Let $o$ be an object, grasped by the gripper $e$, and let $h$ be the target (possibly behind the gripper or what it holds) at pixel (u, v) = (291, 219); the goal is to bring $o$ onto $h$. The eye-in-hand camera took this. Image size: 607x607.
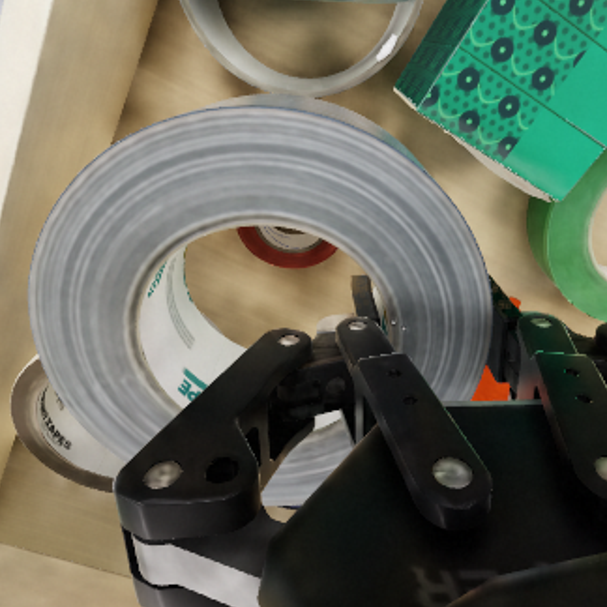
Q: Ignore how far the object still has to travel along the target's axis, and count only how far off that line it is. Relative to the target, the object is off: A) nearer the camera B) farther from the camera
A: B
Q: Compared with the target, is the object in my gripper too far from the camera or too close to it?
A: It's too far from the camera.
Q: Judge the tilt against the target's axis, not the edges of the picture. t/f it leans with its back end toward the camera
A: true
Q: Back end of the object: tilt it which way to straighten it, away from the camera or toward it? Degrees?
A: Away from the camera, 4°
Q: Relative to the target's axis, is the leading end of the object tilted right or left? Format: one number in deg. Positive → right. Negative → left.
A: 1
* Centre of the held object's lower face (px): (280,275)
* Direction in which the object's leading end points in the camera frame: [-0.01, -0.38, 0.93]
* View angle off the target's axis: 23°
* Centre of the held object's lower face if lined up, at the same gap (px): (284,257)
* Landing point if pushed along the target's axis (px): (288,236)
